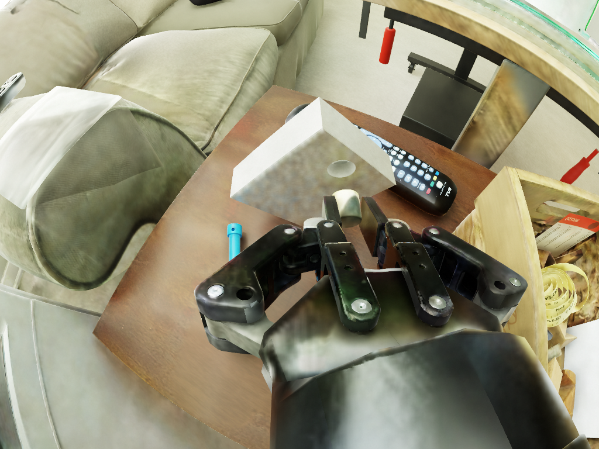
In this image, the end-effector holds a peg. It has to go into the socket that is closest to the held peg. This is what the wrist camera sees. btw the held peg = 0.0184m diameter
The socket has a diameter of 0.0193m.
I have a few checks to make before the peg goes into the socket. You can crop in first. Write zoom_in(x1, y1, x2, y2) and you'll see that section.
zoom_in(280, 120, 380, 220)
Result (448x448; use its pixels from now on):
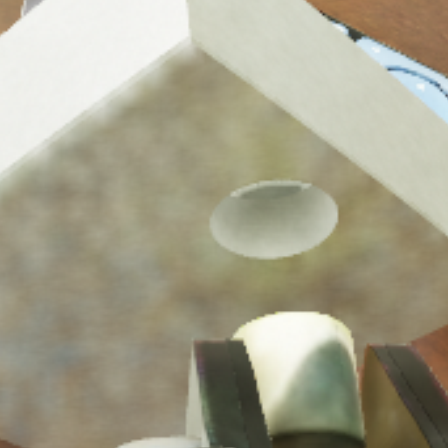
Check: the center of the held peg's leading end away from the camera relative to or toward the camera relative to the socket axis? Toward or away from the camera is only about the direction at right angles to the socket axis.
Away
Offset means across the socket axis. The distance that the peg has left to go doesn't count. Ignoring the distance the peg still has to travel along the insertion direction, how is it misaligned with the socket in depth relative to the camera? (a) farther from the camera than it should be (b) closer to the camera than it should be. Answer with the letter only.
a
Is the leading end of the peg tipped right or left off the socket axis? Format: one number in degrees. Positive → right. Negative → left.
+0.1
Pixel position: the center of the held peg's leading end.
(289, 340)
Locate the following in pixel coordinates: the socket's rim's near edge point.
(268, 180)
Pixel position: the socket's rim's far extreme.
(278, 257)
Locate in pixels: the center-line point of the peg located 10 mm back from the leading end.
(295, 400)
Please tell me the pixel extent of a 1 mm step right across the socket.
6.6
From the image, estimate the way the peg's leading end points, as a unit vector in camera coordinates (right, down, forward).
[-0.02, -0.91, 0.42]
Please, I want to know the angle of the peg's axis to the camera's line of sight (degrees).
59.8
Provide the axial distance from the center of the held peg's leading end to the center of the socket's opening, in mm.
17
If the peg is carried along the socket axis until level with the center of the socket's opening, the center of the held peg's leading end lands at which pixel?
(277, 246)
